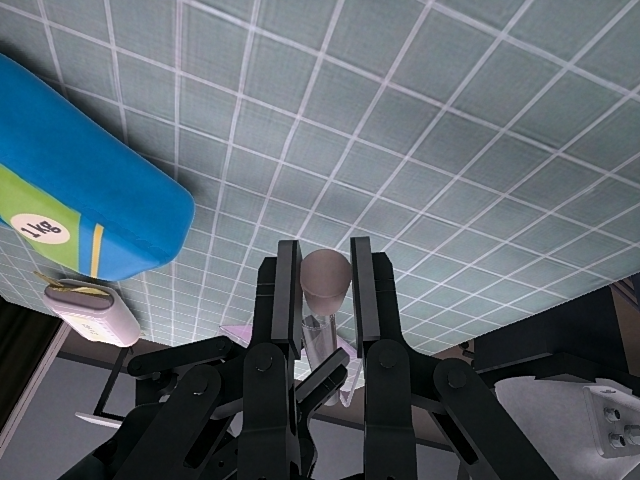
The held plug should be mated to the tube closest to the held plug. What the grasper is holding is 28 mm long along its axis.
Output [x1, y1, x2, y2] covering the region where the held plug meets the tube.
[270, 230, 390, 350]
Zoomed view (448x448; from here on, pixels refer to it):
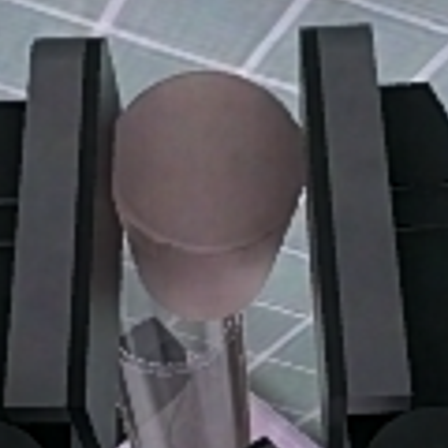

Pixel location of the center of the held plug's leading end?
x=203, y=256

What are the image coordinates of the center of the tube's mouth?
x=166, y=298

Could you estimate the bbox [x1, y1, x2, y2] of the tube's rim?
[99, 237, 233, 363]

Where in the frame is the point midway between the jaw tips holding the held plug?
x=208, y=139

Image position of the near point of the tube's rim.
x=175, y=362

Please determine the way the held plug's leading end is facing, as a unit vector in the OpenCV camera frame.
[0.00, 0.48, 0.88]

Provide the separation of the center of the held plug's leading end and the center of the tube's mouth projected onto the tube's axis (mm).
20.3

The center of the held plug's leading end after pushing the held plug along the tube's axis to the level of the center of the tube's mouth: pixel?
x=211, y=323

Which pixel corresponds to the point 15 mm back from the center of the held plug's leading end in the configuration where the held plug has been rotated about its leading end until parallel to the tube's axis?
x=196, y=198

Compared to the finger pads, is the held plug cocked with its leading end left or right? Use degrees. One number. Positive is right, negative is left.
-4

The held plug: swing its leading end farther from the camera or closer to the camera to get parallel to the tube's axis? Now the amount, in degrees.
4° closer

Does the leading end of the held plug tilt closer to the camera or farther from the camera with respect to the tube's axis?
farther

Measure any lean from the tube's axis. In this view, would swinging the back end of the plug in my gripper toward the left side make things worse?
No

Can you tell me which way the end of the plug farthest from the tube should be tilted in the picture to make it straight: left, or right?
Left

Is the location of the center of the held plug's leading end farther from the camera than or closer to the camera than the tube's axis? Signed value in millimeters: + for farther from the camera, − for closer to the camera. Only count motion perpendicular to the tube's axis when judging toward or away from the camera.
-4.1
